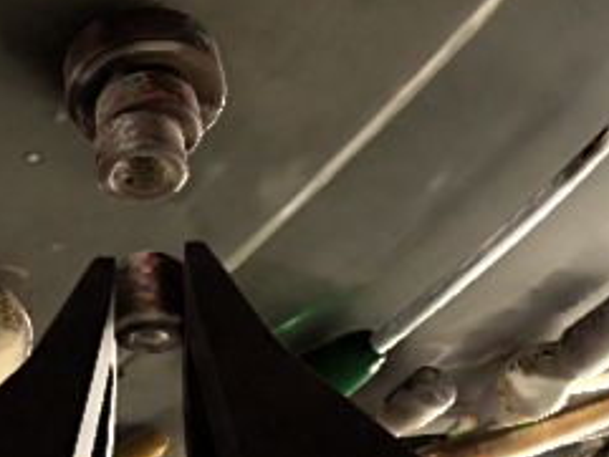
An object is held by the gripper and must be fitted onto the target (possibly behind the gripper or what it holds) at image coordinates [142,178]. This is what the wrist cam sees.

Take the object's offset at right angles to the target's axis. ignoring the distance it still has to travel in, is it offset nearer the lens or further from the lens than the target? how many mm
nearer the lens, 1.9 mm

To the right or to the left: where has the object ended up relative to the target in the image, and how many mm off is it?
To the left, 0.7 mm

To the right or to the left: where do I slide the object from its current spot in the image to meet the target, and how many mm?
To the right, 0.7 mm

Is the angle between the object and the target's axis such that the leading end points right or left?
right

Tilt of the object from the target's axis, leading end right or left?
right

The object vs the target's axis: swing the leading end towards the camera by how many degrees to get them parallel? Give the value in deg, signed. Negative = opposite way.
-1

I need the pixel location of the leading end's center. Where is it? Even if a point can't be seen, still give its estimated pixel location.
(149, 268)

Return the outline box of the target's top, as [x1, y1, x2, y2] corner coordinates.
[96, 146, 188, 206]

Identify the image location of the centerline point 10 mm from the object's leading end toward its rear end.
(150, 325)

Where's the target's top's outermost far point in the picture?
(146, 206)

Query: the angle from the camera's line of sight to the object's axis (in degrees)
57°

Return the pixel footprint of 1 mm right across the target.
5.8

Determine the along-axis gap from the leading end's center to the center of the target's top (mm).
19.9 mm

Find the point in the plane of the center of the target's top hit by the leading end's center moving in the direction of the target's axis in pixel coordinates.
(138, 171)
